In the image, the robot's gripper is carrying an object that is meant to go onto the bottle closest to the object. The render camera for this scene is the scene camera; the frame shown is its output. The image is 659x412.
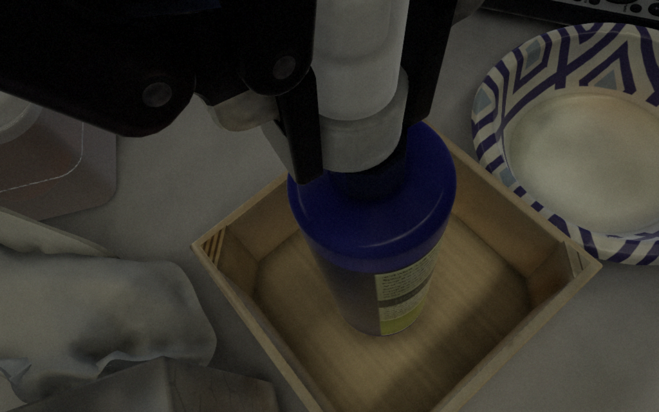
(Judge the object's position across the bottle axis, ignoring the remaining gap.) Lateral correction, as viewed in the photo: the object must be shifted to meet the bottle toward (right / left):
Right
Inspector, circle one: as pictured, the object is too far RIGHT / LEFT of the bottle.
Left
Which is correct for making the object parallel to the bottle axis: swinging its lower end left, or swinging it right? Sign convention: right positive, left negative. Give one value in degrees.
5
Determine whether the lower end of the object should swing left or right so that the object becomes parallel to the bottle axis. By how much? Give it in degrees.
Right, 5 deg
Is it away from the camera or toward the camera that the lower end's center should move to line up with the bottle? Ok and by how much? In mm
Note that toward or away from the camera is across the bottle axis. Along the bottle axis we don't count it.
Toward, 2.6 mm
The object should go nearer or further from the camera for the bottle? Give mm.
Nearer, 2.6 mm.
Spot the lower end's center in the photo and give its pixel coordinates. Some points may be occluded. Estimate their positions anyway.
(346, 125)
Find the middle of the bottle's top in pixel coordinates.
(366, 139)
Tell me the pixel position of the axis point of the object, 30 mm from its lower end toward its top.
(347, 34)
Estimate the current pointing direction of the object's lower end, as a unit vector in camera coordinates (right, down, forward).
[0.03, 0.44, 0.90]
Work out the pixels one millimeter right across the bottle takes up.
3.9
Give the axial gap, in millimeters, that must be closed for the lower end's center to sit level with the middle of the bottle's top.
3.5 mm
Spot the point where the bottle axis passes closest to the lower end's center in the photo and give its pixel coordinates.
(365, 132)
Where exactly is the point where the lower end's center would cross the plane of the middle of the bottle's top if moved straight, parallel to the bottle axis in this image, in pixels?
(347, 133)
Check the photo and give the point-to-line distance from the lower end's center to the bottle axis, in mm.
5.2 mm
